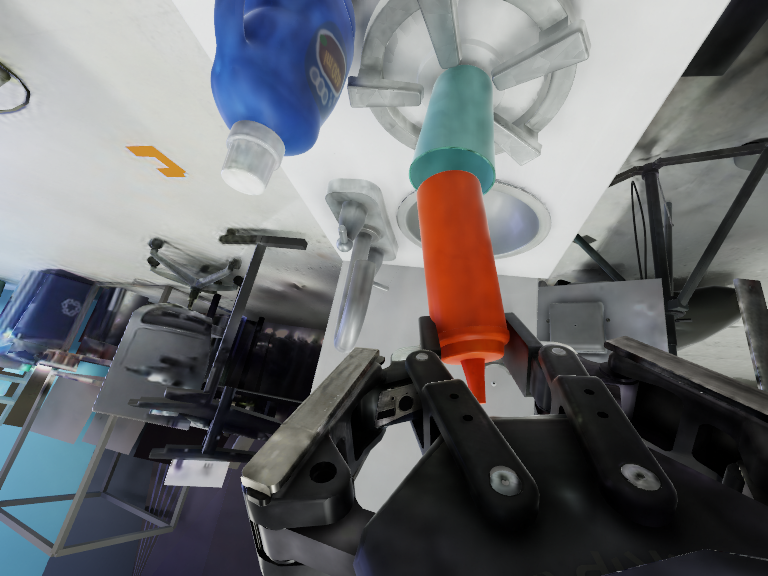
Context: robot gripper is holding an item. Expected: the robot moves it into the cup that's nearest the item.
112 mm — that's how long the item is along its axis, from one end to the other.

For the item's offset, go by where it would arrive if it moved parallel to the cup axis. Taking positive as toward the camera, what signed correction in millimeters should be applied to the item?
-2.9 mm
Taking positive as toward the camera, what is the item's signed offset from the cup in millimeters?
+2.9 mm
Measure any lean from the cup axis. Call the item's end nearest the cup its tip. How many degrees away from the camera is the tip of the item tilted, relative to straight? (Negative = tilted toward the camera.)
3°
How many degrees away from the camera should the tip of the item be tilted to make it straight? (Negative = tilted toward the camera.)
-3°
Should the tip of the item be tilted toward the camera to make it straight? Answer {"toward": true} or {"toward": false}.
{"toward": true}
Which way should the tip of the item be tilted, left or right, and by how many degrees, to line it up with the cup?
Right, 13 degrees
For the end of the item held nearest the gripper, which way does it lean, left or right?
right
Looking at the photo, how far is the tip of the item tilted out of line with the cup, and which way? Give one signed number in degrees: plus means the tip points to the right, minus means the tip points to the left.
-13°
